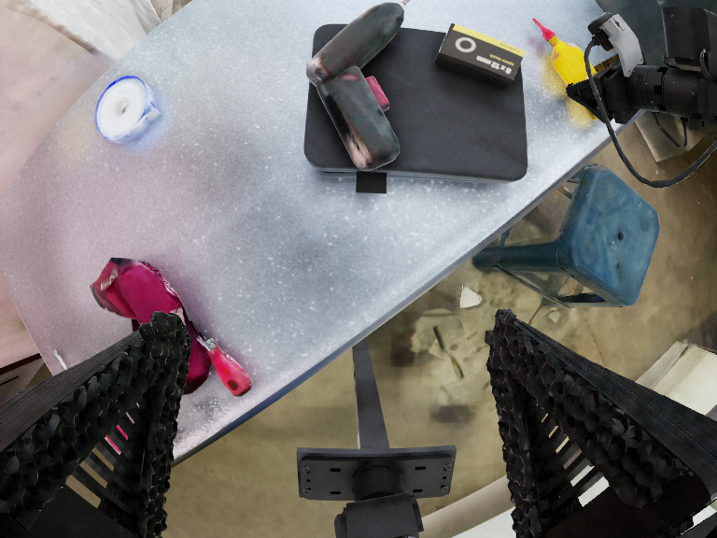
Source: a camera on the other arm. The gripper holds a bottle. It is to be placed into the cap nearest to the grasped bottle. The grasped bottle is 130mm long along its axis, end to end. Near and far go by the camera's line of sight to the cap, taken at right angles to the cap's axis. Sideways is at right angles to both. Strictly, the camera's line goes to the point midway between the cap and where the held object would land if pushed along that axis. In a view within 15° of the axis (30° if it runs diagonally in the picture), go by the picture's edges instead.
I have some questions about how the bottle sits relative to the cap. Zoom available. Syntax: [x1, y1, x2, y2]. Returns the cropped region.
[500, 0, 600, 100]
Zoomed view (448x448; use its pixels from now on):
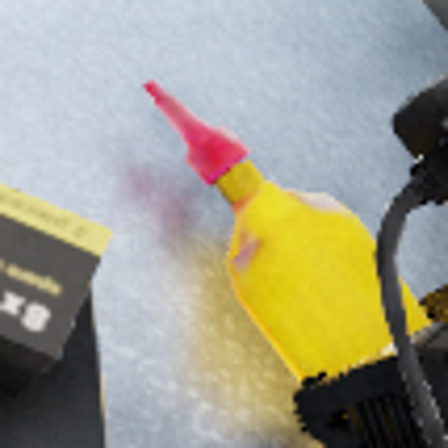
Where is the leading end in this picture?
(231, 172)
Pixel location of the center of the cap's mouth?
(229, 168)
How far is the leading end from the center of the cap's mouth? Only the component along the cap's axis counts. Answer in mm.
1.4 mm
